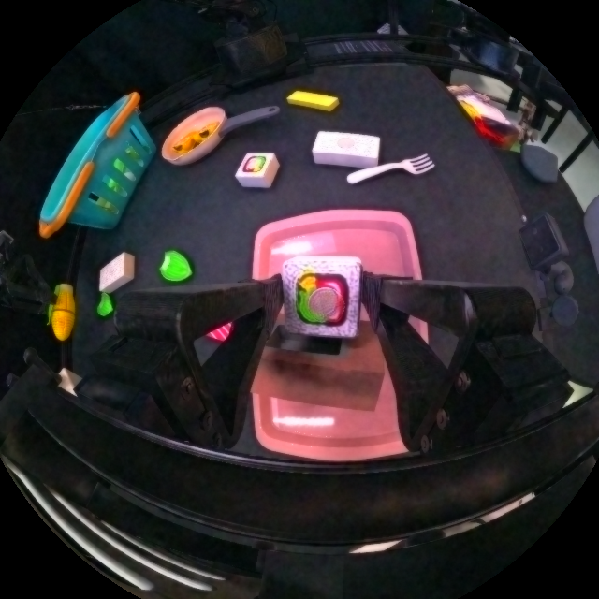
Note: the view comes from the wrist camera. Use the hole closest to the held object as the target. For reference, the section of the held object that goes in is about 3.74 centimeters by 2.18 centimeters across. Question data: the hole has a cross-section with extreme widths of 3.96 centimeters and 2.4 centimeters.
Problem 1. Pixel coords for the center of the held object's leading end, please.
(323, 329)
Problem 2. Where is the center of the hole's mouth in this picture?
(305, 338)
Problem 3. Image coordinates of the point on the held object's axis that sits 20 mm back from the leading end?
(324, 293)
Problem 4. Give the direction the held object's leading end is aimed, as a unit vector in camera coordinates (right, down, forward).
[0.01, 0.96, 0.27]
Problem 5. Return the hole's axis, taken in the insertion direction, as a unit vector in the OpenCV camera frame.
[0.03, 0.91, 0.41]
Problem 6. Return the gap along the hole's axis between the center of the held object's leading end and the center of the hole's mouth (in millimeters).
6.0
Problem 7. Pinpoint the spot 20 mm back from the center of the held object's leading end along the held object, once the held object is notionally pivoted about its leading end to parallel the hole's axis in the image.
(324, 295)
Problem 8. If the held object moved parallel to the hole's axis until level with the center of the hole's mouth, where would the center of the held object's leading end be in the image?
(323, 339)
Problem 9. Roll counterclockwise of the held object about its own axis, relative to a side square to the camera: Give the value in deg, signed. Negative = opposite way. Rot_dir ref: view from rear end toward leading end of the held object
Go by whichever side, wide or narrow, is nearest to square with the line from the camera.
-6
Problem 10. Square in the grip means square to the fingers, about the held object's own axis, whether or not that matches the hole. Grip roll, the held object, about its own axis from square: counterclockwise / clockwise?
clockwise
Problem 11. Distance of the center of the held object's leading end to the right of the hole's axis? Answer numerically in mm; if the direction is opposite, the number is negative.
9.6
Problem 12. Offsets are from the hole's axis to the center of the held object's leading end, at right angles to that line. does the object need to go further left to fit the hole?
yes
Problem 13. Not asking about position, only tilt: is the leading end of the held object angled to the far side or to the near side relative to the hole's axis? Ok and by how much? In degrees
8° to the near side
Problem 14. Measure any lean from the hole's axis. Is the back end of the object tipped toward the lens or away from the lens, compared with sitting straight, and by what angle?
Away from the lens, 8°
